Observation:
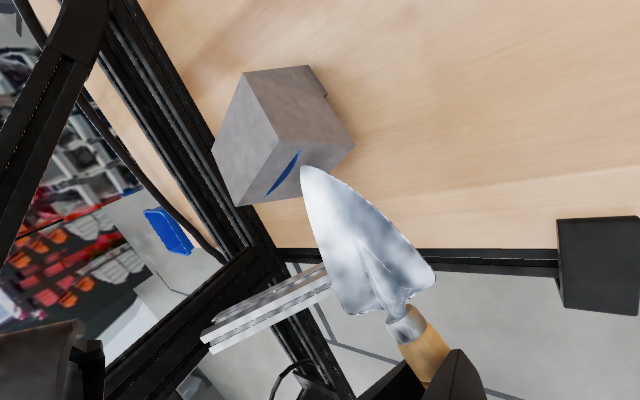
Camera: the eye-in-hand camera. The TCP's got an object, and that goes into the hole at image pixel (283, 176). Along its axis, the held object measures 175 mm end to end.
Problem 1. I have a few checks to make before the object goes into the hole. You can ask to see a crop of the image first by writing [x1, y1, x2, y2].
[150, 70, 480, 400]
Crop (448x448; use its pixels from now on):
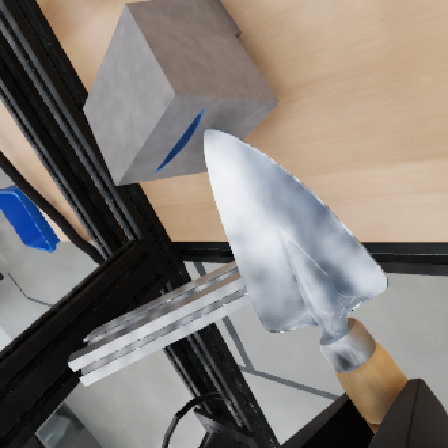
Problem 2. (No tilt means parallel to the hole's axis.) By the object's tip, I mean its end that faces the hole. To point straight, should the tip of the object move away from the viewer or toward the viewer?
away
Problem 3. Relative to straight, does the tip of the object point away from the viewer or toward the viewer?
toward
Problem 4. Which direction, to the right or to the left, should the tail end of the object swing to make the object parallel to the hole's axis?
left
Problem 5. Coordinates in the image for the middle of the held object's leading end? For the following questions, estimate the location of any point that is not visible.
(205, 130)
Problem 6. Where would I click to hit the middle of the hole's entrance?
(181, 144)
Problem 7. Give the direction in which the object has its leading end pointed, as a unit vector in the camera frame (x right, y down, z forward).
[-0.56, -0.80, 0.23]
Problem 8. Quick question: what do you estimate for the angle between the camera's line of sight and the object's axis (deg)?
68
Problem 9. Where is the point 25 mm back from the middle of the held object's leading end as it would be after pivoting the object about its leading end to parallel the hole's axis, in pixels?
(238, 188)
